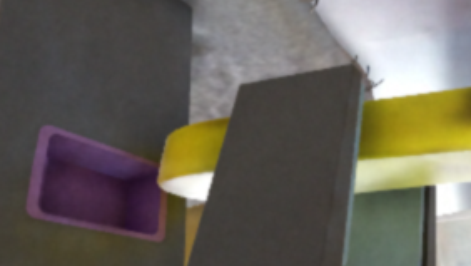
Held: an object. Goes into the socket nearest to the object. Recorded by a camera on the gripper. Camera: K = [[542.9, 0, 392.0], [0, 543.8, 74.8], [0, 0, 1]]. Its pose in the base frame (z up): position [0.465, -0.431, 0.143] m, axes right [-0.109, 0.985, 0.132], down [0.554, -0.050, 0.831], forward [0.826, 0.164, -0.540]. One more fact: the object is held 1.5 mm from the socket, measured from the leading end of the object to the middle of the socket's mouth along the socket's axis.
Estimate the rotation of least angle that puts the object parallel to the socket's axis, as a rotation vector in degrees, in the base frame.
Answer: [-10, -6, 1]
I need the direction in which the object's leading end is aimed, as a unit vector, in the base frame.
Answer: [0.50, -0.84, -0.20]
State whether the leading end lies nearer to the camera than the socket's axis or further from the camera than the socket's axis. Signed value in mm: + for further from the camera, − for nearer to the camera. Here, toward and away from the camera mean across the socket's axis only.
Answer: 23
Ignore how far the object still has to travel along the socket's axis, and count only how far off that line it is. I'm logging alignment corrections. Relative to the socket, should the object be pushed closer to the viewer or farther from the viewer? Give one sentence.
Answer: It should be pushed closer to the viewer.
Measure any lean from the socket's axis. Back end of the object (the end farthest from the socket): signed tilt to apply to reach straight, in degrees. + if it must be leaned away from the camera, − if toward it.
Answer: 6°
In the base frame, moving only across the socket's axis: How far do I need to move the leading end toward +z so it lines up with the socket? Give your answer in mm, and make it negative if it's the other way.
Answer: 11
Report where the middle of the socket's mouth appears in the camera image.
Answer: (107, 187)
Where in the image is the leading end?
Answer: (177, 170)
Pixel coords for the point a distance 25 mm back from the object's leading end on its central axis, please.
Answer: (248, 162)
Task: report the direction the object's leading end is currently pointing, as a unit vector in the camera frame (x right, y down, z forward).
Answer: [-0.91, 0.15, 0.38]
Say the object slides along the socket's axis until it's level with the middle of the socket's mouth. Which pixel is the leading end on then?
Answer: (173, 172)
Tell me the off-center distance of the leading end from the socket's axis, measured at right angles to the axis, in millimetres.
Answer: 23
